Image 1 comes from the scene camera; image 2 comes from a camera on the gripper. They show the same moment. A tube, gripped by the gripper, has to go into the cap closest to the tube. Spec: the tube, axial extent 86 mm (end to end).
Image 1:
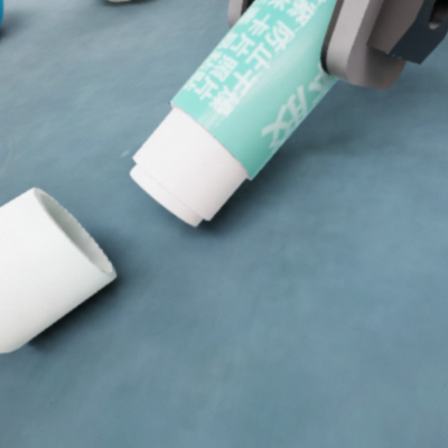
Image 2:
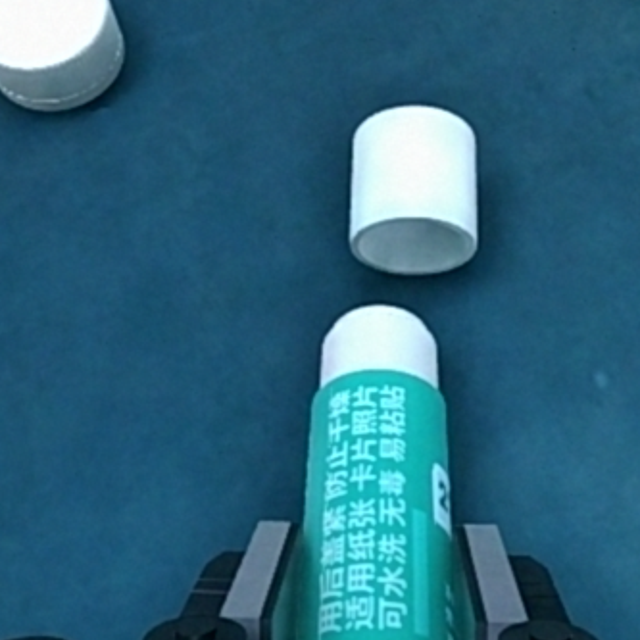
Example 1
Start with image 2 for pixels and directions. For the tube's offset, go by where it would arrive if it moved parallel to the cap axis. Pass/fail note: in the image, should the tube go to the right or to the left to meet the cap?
To the right
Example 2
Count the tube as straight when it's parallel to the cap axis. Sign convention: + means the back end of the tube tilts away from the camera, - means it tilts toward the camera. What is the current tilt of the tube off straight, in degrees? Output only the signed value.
-18.8
